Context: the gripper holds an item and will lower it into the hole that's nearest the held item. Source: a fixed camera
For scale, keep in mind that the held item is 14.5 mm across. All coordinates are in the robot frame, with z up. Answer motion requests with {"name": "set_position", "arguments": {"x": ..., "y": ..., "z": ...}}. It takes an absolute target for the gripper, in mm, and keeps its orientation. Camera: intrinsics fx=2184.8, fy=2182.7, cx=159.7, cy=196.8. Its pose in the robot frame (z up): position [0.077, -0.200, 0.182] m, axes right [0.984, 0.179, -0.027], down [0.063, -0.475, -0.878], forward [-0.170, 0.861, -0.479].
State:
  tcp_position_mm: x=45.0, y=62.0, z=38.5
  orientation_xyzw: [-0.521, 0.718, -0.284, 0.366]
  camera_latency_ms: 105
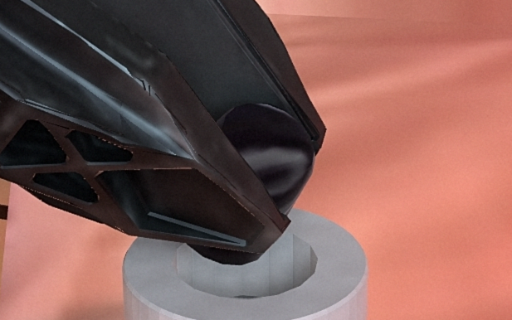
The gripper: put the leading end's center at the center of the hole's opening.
{"name": "set_position", "arguments": {"x": 48.3, "y": 61.5, "z": 33.0}}

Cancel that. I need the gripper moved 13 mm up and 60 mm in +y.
{"name": "set_position", "arguments": {"x": 45.0, "y": 122.0, "z": 51.5}}

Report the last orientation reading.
[-0.521, 0.718, -0.284, 0.366]
